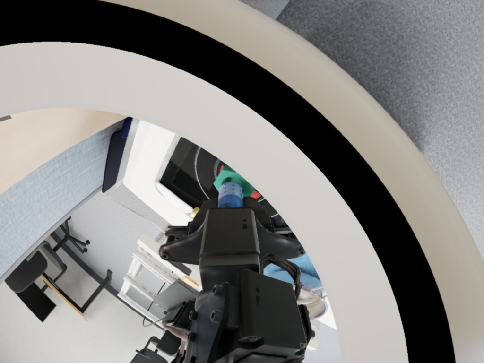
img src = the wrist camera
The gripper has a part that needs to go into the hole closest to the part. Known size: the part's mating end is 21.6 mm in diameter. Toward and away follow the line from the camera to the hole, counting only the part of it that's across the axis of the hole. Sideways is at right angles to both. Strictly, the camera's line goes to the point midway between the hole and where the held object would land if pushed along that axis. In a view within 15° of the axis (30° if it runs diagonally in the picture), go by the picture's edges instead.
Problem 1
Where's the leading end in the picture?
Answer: (230, 190)

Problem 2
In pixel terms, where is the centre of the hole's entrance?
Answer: (232, 187)

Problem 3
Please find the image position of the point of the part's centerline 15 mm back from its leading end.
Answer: (230, 200)

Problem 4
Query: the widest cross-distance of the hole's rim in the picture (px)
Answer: 25

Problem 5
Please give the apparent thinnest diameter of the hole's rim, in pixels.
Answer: 19

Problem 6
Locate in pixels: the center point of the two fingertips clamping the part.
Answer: (231, 205)

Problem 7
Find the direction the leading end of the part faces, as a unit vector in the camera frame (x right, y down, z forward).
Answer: [-0.04, -0.56, 0.83]

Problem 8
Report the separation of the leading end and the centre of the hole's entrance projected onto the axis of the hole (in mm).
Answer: 4.7

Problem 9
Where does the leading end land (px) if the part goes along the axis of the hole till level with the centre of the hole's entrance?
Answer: (232, 188)

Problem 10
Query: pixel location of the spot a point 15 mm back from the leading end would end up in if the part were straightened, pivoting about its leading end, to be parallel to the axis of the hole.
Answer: (224, 200)

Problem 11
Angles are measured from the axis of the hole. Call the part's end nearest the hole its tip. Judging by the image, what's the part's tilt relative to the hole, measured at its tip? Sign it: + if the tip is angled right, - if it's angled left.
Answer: -19°

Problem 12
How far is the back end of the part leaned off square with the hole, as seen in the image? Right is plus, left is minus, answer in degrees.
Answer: 19°
